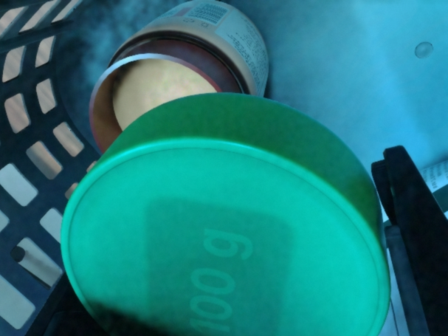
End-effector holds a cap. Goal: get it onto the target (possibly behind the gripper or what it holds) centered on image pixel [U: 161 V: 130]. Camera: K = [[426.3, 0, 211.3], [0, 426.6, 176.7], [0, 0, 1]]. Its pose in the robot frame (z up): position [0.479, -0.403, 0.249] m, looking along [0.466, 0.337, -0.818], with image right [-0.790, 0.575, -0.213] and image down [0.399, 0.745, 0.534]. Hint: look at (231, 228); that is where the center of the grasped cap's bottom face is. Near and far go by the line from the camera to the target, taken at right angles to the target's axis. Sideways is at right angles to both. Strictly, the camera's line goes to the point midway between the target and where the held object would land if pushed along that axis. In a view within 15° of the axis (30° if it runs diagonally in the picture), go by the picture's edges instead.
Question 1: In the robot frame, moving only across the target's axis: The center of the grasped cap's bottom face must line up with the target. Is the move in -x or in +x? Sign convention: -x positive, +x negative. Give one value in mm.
-35.4

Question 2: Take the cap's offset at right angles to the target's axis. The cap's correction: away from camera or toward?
Away from the camera.

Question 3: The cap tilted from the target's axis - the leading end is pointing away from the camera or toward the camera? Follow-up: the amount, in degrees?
away, 1°

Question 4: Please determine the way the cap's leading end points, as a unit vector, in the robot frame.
[0.01, 0.03, -1.00]

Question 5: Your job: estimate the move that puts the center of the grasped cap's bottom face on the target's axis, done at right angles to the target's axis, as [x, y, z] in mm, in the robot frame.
[35.4, -15.4, 0.0]

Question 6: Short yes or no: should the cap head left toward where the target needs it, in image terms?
Yes

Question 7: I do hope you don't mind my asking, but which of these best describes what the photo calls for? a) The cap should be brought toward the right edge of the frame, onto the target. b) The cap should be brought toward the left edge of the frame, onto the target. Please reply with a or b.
b

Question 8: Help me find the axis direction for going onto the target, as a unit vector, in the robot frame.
[0.00, 0.00, -1.00]

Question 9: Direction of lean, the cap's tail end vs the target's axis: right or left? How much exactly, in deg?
left, 1°

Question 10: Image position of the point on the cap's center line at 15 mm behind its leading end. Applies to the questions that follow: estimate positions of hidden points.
(217, 271)

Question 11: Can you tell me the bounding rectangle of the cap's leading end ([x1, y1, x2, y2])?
[99, 92, 382, 327]

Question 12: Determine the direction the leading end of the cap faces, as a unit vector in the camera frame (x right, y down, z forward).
[0.22, -0.50, 0.83]

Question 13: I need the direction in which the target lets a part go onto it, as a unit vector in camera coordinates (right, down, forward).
[0.21, -0.53, 0.82]

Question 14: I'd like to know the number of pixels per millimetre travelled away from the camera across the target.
2.2

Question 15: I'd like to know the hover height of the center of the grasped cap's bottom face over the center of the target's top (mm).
61.2 mm

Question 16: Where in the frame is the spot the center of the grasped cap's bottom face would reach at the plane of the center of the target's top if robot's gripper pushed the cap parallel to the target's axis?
(261, 119)
